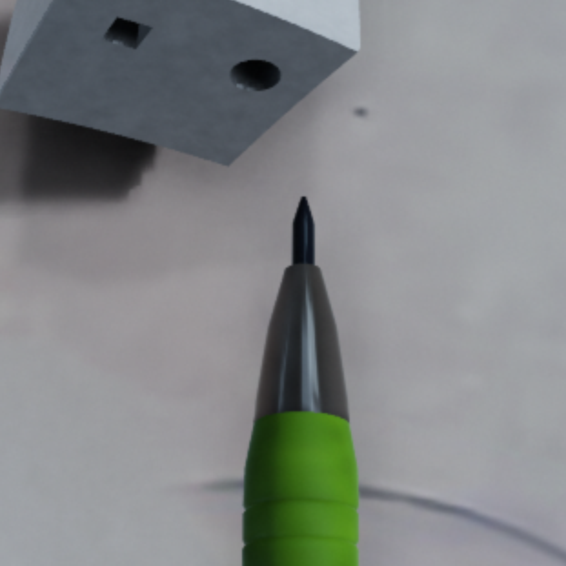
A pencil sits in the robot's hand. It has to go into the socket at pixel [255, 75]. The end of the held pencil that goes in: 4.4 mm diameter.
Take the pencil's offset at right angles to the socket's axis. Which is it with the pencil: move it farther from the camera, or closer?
Move it farther from the camera, 1.9 mm.

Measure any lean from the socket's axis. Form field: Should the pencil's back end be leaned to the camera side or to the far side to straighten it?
The back end should be leaned 5° to the camera side.

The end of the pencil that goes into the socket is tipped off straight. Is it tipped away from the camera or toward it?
toward

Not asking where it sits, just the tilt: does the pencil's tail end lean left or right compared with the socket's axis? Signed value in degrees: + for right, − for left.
0

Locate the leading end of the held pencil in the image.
(303, 197)

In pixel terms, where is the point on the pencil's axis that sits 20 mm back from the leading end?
(300, 393)

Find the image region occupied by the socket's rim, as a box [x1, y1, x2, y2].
[229, 59, 281, 90]

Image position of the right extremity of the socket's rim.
(281, 75)

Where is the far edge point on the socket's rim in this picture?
(255, 91)

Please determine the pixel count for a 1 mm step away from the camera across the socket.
6.2

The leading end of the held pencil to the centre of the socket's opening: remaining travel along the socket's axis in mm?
18.4 mm

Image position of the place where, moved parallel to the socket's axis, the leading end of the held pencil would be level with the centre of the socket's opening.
(305, 64)
